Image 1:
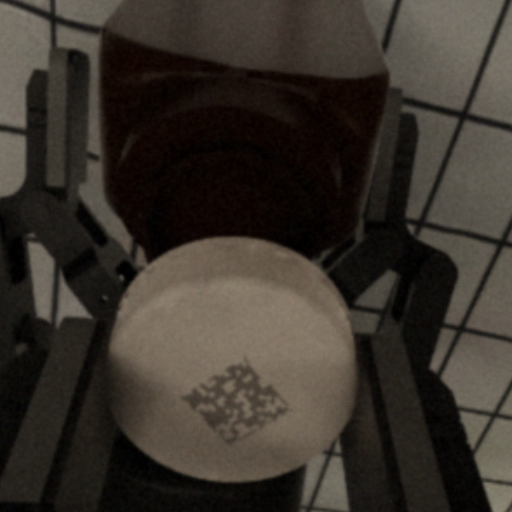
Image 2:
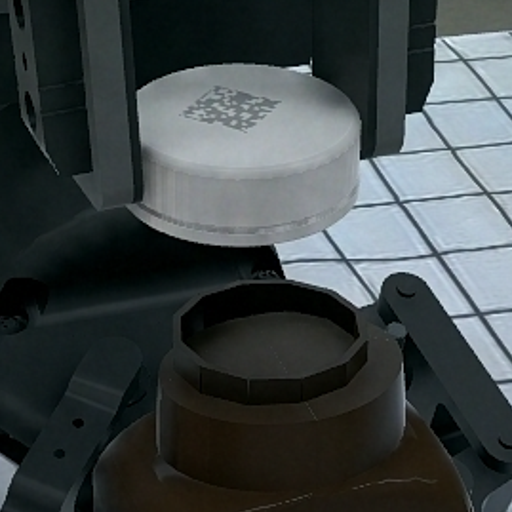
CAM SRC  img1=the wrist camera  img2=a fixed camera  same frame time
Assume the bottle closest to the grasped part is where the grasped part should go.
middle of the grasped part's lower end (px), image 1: [234, 345]
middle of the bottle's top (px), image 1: [228, 237]
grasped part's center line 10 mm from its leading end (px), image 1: [232, 381]
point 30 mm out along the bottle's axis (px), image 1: [218, 333]
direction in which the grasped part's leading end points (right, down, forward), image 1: [-0.02, -0.55, 0.83]
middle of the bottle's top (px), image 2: [269, 326]
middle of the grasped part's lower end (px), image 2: [239, 184]
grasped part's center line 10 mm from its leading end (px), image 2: [240, 129]
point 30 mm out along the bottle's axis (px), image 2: [270, 161]
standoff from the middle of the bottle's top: 23 mm
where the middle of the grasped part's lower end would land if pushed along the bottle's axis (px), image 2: [240, 309]
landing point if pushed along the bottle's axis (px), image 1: [239, 270]
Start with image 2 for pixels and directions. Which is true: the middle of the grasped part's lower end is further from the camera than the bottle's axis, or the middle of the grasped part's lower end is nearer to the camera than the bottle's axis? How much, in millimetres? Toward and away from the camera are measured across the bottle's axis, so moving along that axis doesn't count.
6 mm further
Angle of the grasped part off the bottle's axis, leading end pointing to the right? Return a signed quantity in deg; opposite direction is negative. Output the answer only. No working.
-1
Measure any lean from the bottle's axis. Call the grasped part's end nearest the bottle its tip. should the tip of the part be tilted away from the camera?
no
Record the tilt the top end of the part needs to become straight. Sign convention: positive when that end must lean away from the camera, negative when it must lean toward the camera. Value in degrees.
4°
